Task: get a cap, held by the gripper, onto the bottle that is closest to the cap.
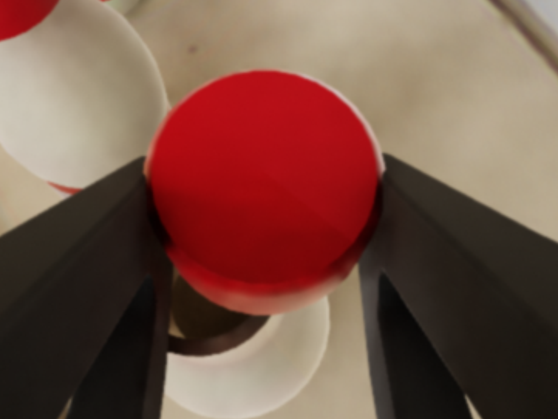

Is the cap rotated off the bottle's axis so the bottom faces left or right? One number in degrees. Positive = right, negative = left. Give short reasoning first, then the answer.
Bottom at (264, 210)
10 mm back along its center line: (264, 185)
If it were straight, that would be at (262, 184)
The difference has a component of 1.6 px right
At about 9.49 px/mm, that's 1.6 / 9.49 = 0.2 mm
Its rear end leans asin(0.2 / 10) = 1° that way, so its bottom points left
So: -1
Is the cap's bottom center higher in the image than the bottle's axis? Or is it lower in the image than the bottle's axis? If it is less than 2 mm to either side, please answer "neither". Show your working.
Bottom at (264, 210), bottle at (199, 268)
Gap along the axis ≈ 3.2 mm
Pushed straight on, it lands at (265, 217)
Its miss has a component of 50.2 px up in the image
Scale that way ≈ 7.86 px/mm
Offset = 50.2 / 7.86 = 6.4 mm
So: Higher
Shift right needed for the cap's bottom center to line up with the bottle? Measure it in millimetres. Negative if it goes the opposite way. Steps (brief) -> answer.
Bottom at (264, 210), bottle at (199, 268)
Gap along the axis ≈ 3.2 mm
Pushed straight on, it lands at (265, 217)
Its miss has a component of 65.0 px right
Scale that way ≈ 8.02 px/mm
Offset = 65.0 / 8.02 = 8.1 mm
So: -8.1
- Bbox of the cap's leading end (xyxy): [161, 115, 368, 315]
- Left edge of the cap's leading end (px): (160, 210)
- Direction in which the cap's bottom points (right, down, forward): [0.00, 0.29, 0.96]
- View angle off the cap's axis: 15°
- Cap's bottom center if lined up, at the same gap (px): (196, 263)
